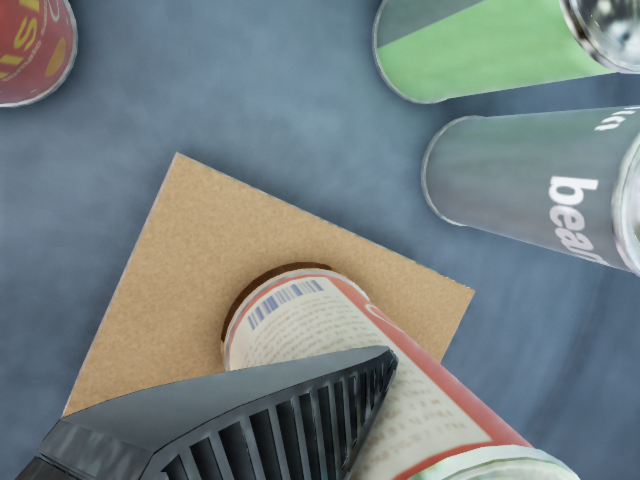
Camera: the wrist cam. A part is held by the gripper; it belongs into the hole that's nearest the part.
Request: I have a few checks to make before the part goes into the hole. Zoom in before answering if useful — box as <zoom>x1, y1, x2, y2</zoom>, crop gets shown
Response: <zoom>60, 150, 390, 480</zoom>
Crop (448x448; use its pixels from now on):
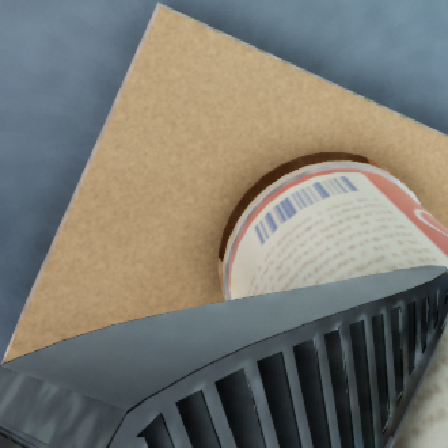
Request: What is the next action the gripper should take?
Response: Tilt the part's back end 3 degrees up in the image, pivoting on its leading end. Move the part 0.6 mm down in the image. Then slide it straight in.
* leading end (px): (330, 262)
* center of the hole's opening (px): (325, 254)
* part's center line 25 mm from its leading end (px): (365, 318)
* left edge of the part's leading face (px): (221, 277)
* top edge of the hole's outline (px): (324, 151)
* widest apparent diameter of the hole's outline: 214 px
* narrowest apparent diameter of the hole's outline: 188 px
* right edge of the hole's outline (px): (423, 242)
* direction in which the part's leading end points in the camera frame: [-0.32, -0.25, 0.92]
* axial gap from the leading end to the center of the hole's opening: 5.8 mm
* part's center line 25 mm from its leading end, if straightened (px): (363, 312)
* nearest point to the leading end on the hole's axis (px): (332, 264)
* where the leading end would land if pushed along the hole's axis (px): (324, 252)
